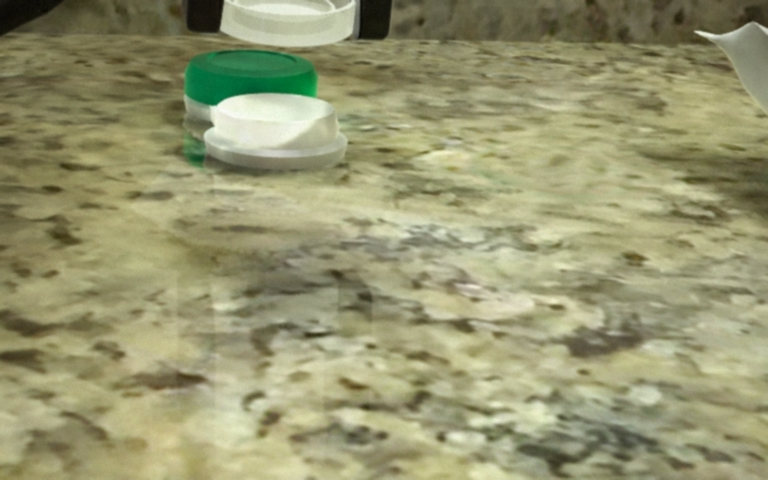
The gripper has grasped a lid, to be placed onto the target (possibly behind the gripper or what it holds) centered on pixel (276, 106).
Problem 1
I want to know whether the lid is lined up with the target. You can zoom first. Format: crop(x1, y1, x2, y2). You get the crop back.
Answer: crop(170, 0, 440, 270)
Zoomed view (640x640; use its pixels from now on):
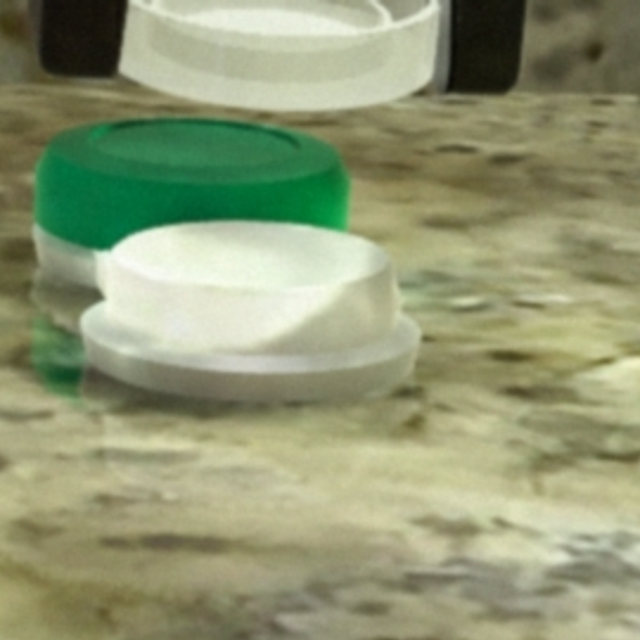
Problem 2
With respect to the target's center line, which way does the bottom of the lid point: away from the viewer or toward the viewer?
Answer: away
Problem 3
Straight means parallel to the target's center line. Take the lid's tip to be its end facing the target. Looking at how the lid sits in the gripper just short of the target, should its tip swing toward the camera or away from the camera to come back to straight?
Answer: Its tip should swing 6° toward the camera.
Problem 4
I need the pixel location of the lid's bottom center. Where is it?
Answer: [269, 55]
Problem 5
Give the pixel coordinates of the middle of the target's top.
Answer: [253, 253]
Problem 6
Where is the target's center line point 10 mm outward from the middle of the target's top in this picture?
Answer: [257, 149]
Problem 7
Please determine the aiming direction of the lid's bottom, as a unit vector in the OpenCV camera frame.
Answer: [-0.09, 0.90, 0.44]
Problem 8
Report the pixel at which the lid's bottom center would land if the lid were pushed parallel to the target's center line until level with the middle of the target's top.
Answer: [260, 257]
